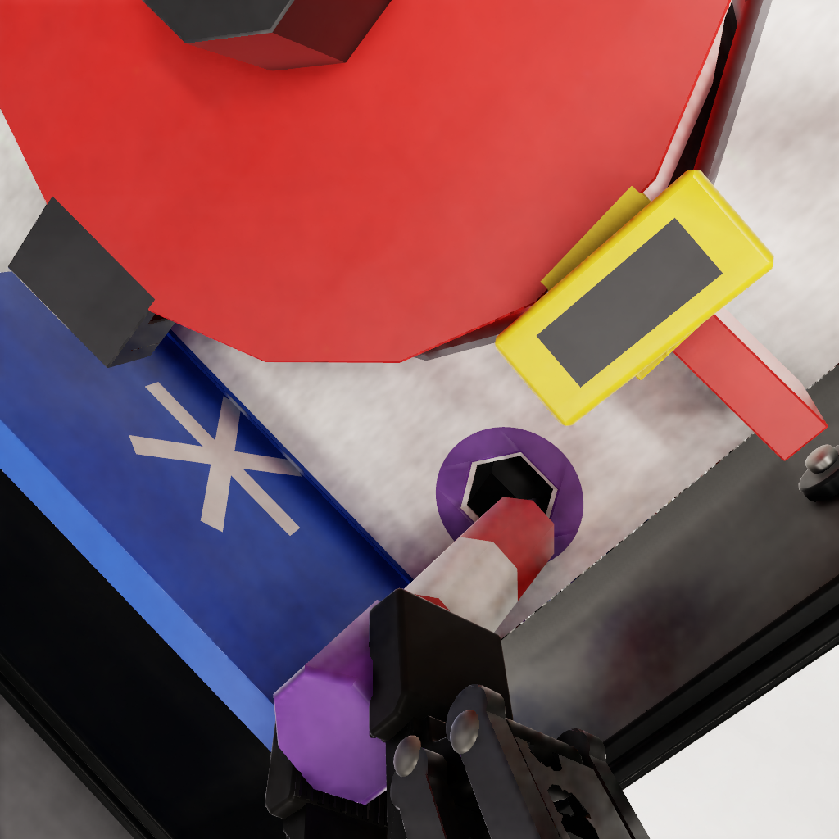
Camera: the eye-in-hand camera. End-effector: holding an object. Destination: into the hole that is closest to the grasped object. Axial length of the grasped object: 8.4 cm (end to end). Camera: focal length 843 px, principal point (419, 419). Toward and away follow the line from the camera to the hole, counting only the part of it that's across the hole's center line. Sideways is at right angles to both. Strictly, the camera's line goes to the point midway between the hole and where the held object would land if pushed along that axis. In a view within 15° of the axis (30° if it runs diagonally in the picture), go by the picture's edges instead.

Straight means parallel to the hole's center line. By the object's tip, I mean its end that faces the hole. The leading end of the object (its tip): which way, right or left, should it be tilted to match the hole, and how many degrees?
Left, 6.8°
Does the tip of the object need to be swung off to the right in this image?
No.
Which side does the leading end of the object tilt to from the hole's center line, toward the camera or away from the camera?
toward
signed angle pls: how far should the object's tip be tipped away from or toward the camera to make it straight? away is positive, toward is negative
+4.4°
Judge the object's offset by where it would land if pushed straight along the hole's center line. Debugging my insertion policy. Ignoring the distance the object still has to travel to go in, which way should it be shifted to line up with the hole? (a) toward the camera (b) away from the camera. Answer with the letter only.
a
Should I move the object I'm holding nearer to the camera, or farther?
I should move it nearer.
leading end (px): (531, 518)
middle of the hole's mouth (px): (507, 499)
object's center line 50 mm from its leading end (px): (437, 622)
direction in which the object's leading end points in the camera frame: [0.43, -0.24, 0.87]
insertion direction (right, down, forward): [0.30, -0.24, 0.93]
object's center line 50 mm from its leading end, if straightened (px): (478, 625)
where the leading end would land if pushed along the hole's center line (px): (532, 517)
